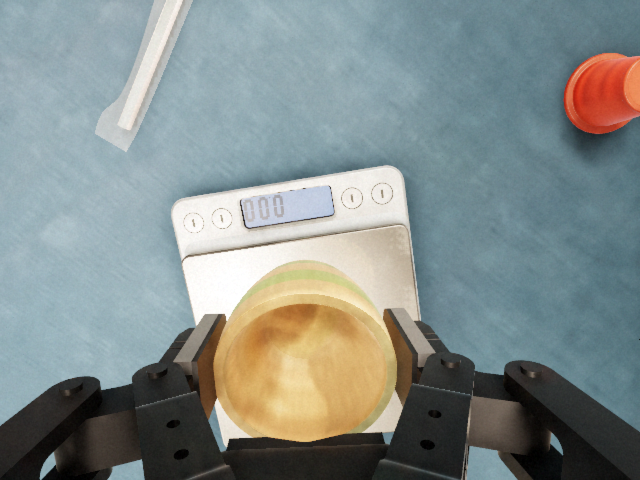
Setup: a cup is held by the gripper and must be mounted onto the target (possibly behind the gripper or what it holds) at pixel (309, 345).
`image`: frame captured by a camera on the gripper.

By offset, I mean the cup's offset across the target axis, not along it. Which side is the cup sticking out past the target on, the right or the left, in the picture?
left
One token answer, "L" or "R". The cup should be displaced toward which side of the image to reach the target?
R
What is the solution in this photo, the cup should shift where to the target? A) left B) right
B
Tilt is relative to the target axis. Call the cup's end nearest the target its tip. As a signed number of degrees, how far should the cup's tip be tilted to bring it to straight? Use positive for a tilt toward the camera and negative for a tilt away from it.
-4°
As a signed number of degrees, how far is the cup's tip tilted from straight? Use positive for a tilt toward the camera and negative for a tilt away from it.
+4°
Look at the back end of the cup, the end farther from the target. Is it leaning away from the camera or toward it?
Away
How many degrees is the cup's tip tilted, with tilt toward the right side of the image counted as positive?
-6°
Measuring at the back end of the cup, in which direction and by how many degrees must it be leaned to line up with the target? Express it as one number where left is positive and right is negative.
+6°
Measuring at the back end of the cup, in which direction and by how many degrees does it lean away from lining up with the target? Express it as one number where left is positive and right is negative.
-6°
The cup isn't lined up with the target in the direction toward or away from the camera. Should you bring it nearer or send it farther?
Farther
